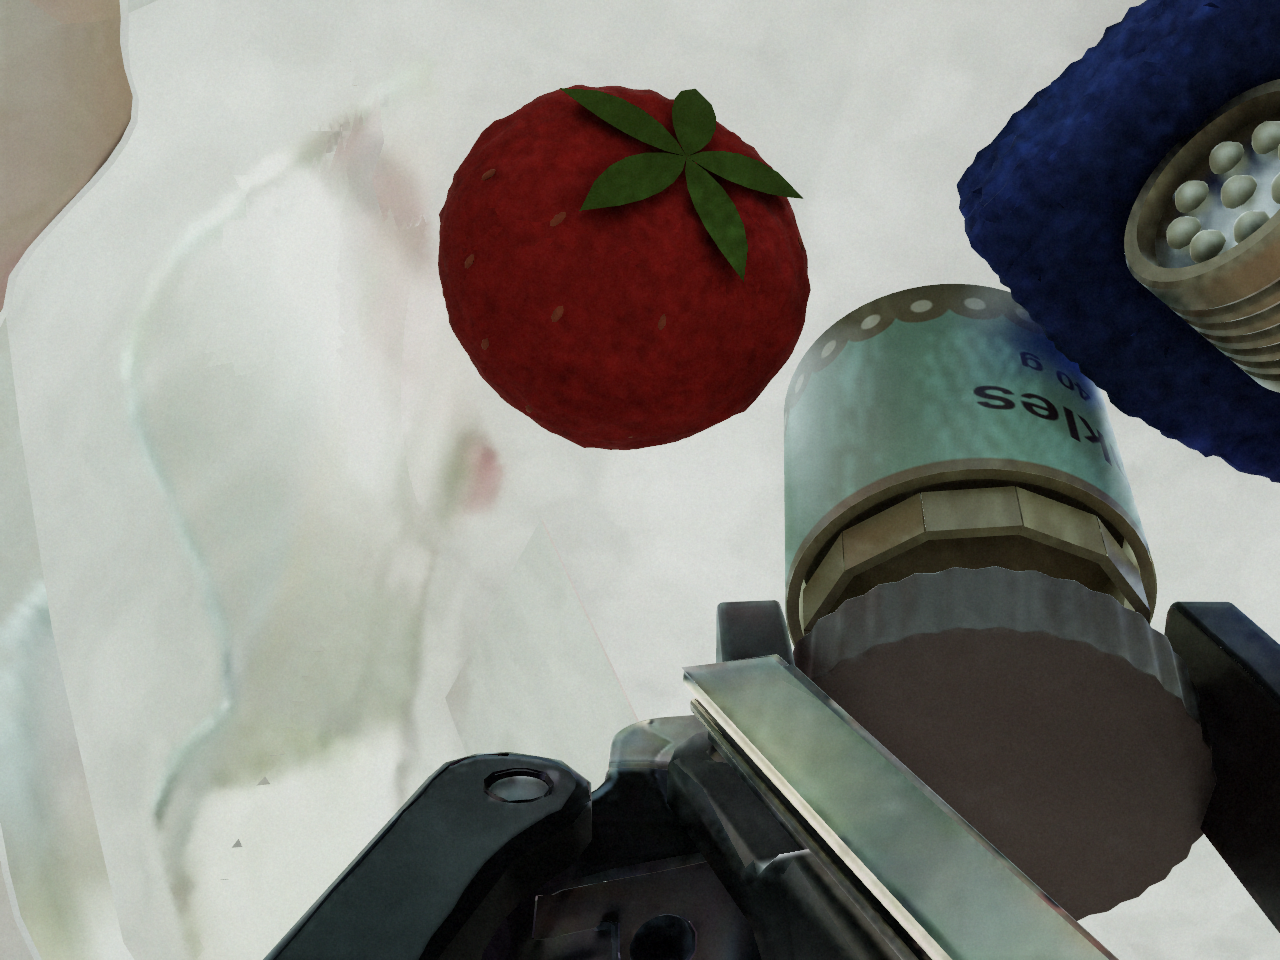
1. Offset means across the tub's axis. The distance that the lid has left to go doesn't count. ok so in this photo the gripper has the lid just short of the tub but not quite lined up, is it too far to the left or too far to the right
too far to the left
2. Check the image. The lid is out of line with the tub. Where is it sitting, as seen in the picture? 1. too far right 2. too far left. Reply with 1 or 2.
2
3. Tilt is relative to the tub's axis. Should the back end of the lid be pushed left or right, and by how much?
Right, 3°
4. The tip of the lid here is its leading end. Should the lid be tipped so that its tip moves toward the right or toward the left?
Its tip should move toward the left.
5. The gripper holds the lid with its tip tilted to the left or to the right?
The tip is tilted to the right.
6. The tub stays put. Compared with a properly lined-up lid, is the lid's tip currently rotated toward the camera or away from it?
The tip is rotated 5° away from the camera.
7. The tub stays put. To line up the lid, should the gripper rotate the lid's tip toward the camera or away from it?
Rotate the tip 5° toward the camera.
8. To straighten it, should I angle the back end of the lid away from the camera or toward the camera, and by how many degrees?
Away from the camera, 5 degrees
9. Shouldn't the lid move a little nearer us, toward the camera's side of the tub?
No
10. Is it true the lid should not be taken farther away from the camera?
No
